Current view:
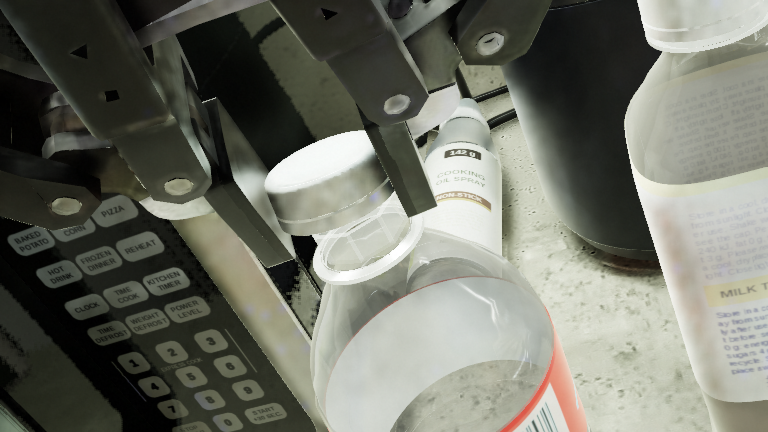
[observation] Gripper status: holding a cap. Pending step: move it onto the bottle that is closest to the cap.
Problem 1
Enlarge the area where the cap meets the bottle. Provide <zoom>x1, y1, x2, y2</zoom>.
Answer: <zoom>250, 110, 440, 300</zoom>
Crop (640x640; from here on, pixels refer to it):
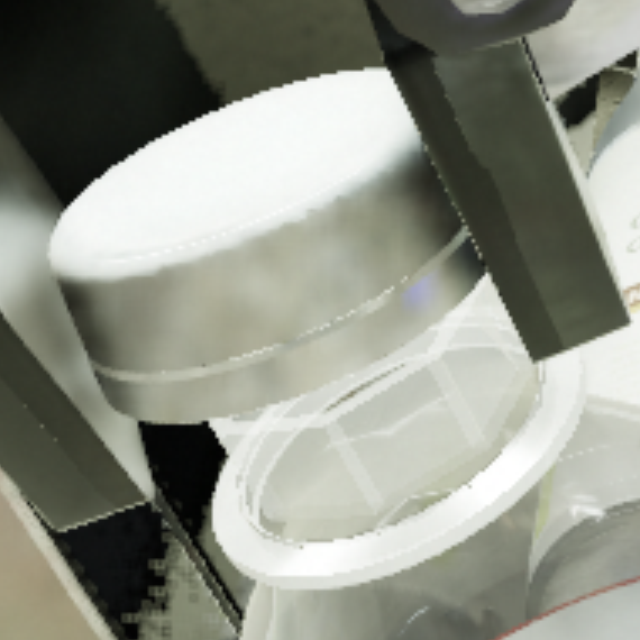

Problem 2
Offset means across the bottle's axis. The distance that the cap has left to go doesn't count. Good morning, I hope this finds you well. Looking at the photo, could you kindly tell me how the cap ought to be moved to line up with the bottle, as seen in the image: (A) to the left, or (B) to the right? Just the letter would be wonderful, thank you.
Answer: B

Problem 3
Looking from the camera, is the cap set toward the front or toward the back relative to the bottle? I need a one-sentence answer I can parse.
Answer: It is set toward the front.

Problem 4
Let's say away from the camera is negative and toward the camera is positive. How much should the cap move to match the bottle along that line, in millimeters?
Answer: -4.6 mm

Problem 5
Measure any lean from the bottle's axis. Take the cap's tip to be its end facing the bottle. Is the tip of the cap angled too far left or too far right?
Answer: Too far left

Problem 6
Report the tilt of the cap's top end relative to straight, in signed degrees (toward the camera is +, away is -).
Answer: -6.7°

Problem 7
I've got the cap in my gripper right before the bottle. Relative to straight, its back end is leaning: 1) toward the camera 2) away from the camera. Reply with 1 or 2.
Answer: 2

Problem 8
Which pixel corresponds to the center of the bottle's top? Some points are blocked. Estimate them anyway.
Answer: [334, 329]

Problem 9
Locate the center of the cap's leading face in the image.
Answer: [302, 312]

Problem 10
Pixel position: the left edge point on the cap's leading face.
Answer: [106, 401]

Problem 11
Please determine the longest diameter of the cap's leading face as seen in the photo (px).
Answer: 425

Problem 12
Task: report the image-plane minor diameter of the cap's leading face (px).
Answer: 147

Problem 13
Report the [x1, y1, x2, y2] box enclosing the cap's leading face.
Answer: [108, 207, 500, 428]

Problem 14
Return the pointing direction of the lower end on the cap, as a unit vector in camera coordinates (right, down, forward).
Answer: [0.36, 0.85, 0.39]

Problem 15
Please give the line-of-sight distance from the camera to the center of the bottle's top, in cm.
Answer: 17.9 cm

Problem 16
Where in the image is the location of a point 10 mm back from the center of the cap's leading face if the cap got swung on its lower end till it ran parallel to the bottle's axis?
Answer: [234, 192]

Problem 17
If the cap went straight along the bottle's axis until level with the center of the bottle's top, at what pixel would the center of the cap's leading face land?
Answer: [333, 366]

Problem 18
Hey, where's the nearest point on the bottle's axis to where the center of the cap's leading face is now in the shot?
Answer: [305, 275]
